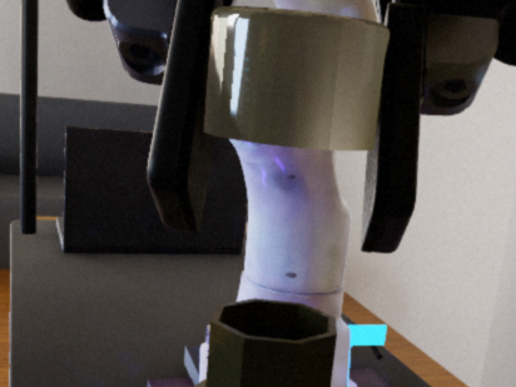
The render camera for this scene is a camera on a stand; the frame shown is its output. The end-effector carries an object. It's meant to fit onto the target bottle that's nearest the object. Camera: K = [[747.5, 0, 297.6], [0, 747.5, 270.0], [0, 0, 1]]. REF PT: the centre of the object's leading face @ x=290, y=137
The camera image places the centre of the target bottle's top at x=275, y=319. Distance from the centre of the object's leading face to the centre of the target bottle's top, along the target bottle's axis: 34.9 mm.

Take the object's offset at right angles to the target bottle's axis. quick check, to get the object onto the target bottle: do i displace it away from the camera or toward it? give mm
away from the camera, 5 mm
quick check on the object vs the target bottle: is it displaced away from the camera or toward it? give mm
toward the camera, 5 mm
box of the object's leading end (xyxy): [201, 126, 378, 150]
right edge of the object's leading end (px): x=378, y=146
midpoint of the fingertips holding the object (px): x=280, y=225
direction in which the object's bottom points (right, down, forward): [-0.10, 0.96, 0.26]
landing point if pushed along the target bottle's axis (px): x=271, y=327
